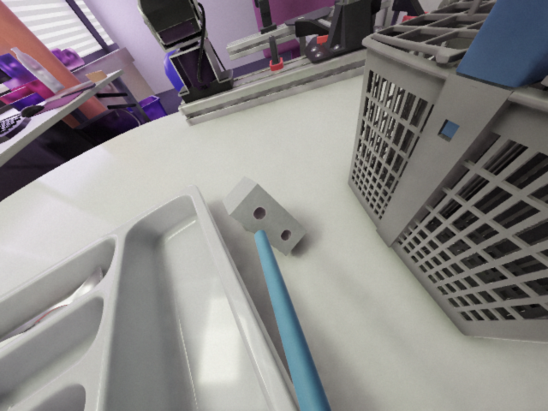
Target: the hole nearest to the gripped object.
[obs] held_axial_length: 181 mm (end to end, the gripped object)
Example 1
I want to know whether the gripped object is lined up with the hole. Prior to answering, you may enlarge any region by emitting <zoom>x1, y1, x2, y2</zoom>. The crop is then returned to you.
<zoom>210, 190, 310, 290</zoom>
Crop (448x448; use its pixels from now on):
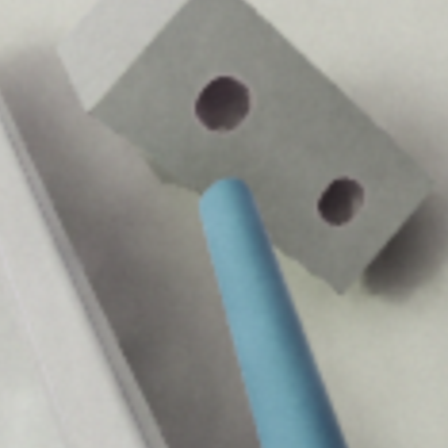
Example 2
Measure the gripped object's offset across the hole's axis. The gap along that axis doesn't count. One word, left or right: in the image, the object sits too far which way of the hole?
left
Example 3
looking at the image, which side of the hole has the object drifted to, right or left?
left
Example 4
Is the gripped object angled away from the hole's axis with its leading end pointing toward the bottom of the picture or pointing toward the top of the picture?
Up
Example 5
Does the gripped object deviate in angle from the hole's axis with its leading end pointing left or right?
Right
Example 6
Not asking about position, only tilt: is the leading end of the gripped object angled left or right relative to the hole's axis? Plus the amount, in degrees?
9 deg right
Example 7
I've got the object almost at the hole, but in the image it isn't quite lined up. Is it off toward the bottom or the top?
bottom
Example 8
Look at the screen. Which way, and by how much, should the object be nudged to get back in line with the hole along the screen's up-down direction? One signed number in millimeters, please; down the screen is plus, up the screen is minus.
-8 mm
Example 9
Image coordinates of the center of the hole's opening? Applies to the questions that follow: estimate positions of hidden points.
(224, 104)
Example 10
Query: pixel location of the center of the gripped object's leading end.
(225, 199)
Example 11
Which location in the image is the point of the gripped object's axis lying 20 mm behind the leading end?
(255, 292)
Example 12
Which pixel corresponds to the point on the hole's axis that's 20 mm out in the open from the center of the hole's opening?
(272, 154)
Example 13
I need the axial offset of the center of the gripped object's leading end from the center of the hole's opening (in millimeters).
15
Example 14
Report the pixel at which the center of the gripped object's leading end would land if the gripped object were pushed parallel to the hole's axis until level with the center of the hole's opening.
(194, 157)
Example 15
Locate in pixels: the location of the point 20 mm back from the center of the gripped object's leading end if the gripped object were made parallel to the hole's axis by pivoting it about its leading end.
(281, 274)
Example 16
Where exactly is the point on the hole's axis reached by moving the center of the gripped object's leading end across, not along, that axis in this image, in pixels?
(258, 140)
